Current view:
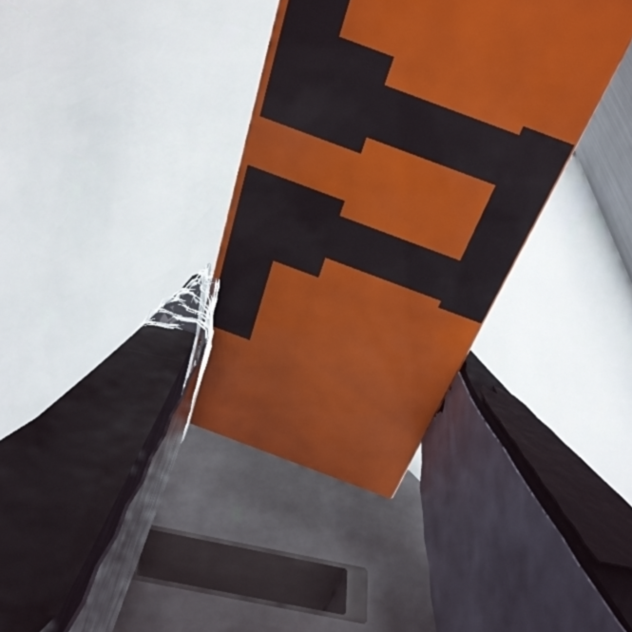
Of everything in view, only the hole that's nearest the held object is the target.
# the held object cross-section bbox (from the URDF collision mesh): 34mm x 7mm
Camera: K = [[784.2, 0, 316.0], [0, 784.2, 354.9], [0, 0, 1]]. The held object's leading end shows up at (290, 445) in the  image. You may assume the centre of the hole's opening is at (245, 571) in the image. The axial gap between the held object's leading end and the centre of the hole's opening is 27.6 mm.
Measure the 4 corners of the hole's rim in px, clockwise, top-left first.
(146, 528), (347, 568), (345, 615), (134, 574)
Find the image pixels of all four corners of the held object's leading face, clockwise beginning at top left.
(193, 392), (397, 469), (391, 501), (177, 420)
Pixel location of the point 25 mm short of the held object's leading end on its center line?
(337, 318)
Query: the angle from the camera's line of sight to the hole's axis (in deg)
32
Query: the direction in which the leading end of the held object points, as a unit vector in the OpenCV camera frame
[-0.27, 0.75, 0.61]
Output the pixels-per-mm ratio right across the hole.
5.9
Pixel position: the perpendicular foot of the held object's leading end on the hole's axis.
(282, 474)
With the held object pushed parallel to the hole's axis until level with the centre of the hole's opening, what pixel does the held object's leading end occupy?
(252, 543)
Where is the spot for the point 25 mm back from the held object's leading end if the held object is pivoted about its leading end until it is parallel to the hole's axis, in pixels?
(335, 326)
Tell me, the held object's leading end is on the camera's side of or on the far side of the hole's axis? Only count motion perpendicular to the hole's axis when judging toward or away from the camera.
Far side
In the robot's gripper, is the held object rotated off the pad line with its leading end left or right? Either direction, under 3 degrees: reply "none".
none
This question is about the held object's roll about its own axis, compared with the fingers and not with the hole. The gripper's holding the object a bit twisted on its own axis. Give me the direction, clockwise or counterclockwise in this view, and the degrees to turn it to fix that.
Counterclockwise, 14°
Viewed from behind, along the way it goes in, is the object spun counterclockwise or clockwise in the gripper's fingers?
clockwise
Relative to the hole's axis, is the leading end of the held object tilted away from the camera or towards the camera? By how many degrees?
5 degrees towards
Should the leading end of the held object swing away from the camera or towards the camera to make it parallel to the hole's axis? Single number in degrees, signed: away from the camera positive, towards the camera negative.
5
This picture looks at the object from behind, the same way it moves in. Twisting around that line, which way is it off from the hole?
Clockwise.
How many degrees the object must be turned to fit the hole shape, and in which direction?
11° counterclockwise
